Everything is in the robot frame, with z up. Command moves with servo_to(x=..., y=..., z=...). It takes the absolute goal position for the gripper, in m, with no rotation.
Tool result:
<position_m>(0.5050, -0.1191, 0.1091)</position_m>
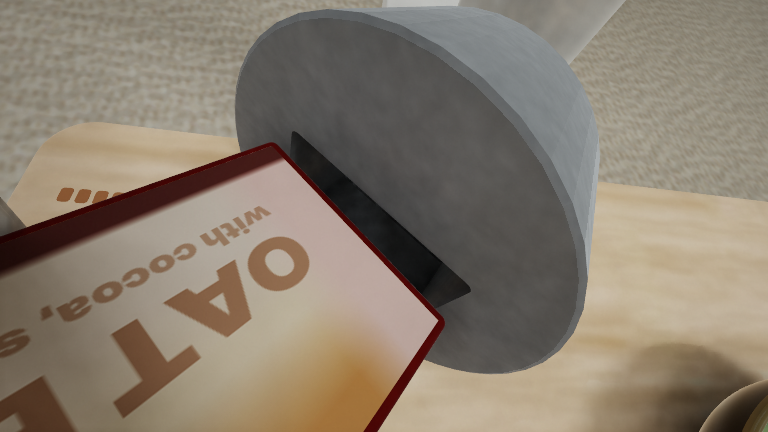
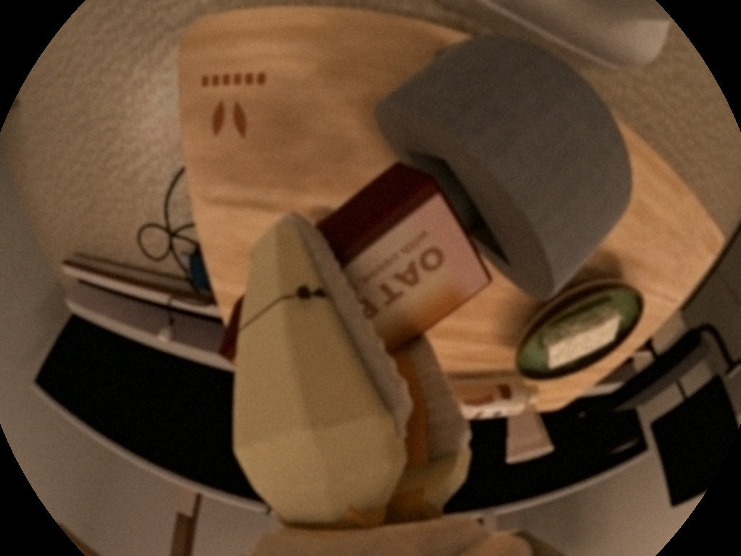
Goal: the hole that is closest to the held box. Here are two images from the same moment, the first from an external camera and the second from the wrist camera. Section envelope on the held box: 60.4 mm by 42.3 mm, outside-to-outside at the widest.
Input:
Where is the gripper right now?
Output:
(0.5050, -0.1191, 0.1091)
